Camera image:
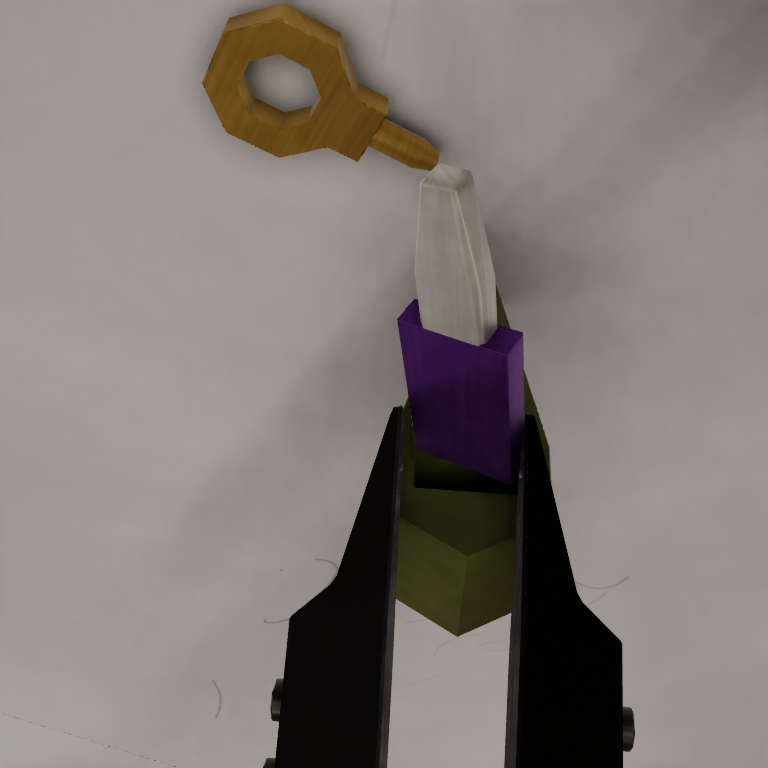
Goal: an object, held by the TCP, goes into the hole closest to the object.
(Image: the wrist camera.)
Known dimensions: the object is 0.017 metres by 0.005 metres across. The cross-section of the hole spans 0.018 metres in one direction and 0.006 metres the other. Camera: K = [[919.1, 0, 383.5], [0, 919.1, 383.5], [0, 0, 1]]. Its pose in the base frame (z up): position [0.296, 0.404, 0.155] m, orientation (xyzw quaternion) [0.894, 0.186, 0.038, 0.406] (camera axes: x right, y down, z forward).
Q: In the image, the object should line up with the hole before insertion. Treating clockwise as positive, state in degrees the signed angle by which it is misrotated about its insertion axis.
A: +27°

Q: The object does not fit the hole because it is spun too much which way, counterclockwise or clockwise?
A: clockwise

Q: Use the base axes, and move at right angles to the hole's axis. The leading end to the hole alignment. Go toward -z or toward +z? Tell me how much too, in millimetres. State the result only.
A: -z, 0.2 mm

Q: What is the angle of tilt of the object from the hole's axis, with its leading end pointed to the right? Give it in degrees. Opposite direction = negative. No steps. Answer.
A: +7

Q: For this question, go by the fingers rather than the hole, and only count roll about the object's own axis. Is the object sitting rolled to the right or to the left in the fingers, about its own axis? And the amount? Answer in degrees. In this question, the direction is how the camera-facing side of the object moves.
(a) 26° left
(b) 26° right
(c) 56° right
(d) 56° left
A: a

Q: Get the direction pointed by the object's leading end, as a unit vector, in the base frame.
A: [0.48, -0.88, 0.02]

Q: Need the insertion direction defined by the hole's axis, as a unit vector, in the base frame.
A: [0.36, -0.93, 0.00]

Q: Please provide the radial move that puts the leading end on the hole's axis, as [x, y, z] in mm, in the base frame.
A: [0.4, 0.2, -0.2]

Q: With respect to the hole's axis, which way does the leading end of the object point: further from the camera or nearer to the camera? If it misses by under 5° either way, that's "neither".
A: neither

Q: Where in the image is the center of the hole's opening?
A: (469, 476)

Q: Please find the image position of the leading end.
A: (469, 455)

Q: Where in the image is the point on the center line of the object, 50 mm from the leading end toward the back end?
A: (447, 187)

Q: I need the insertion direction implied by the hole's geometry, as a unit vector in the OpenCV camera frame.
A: [0.00, 0.67, 0.74]

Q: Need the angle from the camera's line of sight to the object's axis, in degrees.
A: 39°

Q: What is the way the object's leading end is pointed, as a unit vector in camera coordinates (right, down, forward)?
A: [0.12, 0.69, 0.72]

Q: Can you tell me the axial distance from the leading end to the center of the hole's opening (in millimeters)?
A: 5.6 mm

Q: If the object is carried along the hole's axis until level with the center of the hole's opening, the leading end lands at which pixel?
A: (467, 477)
